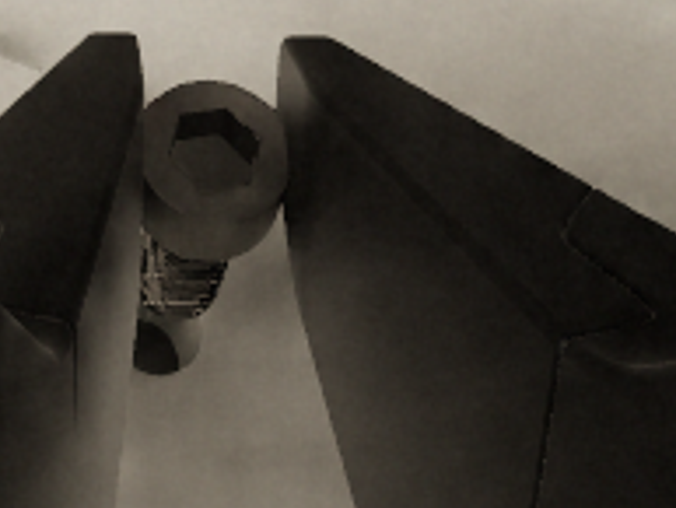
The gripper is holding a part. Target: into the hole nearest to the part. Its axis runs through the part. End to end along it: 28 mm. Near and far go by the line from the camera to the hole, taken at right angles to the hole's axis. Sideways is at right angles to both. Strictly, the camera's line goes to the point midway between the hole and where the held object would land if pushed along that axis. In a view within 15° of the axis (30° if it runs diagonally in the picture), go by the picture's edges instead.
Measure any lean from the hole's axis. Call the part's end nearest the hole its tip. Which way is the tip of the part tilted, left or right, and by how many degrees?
Right, 5 degrees
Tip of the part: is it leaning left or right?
Right.
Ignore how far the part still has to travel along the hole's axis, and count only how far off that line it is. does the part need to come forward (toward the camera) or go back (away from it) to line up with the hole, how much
forward, 2 mm
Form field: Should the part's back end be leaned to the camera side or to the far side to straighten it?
The back end should be leaned 2° to the camera side.
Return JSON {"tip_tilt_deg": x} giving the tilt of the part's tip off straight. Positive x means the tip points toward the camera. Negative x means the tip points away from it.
{"tip_tilt_deg": 2}
